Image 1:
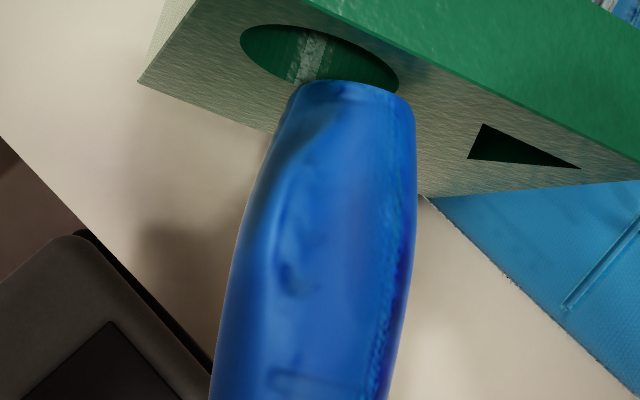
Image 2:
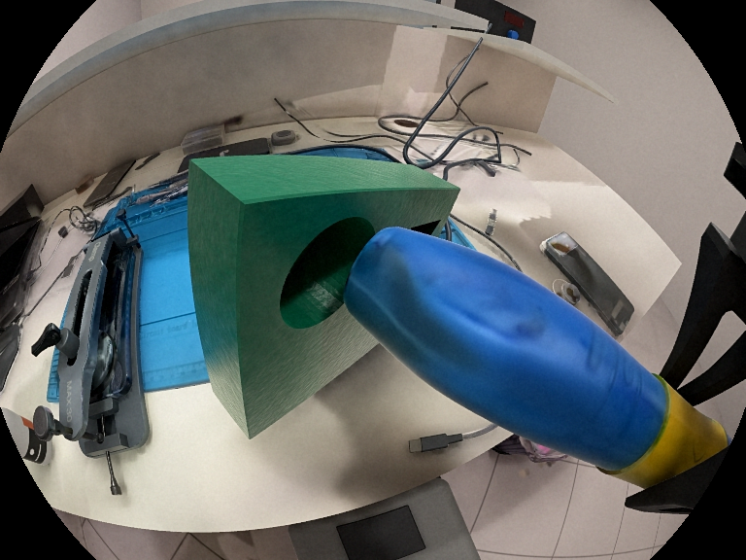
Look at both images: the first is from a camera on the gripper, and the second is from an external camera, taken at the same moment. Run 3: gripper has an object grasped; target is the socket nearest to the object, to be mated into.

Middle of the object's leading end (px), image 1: (354, 98)
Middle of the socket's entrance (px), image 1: (318, 65)
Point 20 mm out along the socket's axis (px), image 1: (295, 143)
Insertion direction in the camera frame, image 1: [0.28, -0.95, 0.17]
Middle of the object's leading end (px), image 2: (369, 266)
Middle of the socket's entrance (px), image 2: (332, 276)
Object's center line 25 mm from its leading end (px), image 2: (439, 308)
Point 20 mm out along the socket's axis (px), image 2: (383, 315)
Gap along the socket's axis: 6 mm
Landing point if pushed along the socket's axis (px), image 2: (356, 257)
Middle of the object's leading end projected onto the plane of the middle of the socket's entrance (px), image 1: (360, 77)

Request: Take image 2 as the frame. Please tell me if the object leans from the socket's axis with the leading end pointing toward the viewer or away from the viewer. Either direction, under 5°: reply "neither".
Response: neither

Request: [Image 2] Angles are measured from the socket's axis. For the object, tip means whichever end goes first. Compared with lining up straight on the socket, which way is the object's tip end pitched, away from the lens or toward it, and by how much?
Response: Toward the lens, 3°

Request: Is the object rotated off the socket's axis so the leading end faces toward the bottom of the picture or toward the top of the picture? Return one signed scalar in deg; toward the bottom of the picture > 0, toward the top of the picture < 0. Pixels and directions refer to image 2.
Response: 4

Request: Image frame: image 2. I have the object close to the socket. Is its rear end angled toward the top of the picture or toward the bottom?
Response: Top

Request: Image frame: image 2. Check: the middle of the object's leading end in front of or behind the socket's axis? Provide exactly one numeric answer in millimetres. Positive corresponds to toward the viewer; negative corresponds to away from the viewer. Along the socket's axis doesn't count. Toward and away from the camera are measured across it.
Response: -5

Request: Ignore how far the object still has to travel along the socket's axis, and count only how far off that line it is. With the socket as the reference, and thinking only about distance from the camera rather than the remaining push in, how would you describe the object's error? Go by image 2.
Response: Further from the camera than the target
